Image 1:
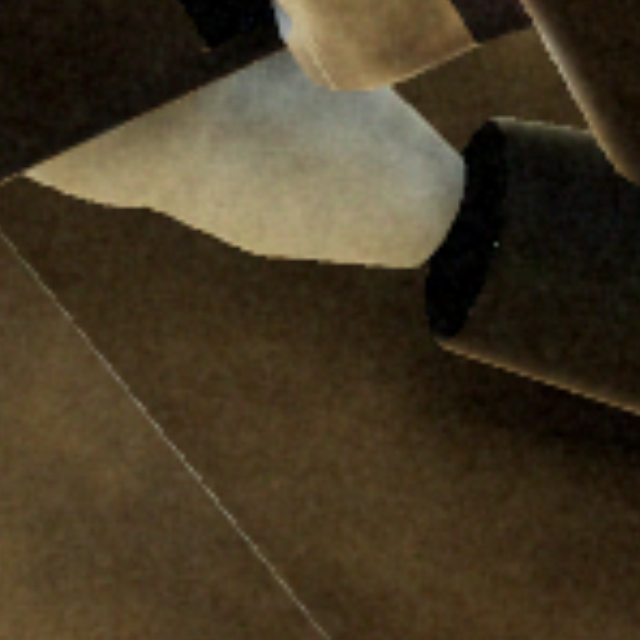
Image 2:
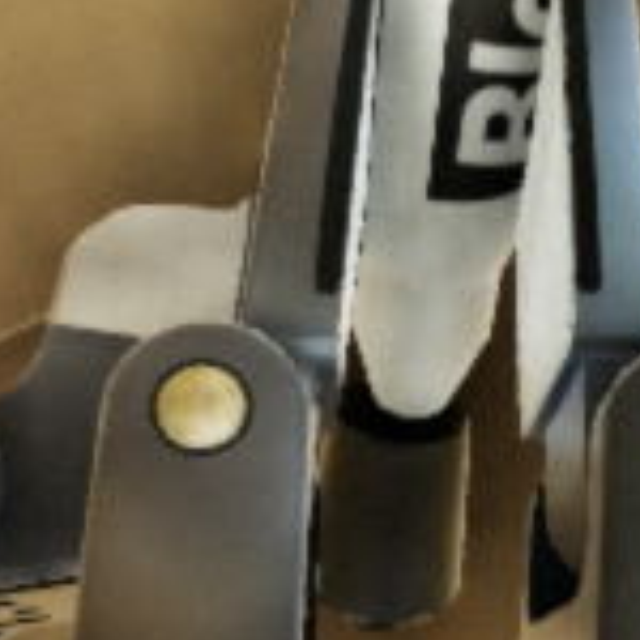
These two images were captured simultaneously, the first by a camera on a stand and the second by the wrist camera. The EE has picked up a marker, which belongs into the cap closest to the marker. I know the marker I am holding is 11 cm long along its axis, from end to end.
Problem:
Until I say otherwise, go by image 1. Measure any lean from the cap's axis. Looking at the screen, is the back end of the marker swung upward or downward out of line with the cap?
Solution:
upward
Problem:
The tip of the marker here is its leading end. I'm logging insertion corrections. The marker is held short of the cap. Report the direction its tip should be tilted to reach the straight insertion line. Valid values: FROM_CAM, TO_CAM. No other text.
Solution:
TO_CAM
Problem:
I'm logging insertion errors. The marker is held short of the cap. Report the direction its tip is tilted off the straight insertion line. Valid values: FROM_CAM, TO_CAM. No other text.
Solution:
FROM_CAM
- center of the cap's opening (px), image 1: (469,232)
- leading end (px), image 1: (430,210)
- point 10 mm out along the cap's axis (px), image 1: (323,197)
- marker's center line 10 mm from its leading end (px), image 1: (299,150)
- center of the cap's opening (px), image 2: (400,412)
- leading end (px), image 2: (411,392)
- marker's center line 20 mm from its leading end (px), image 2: (431,235)
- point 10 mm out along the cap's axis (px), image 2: (411,329)
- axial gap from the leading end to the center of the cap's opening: 2.7 mm
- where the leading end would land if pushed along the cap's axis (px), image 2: (408,415)
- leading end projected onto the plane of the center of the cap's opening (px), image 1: (470,220)
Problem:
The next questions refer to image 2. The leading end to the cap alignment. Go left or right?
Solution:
left
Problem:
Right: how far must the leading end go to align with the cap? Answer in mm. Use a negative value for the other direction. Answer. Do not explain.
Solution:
-0.9
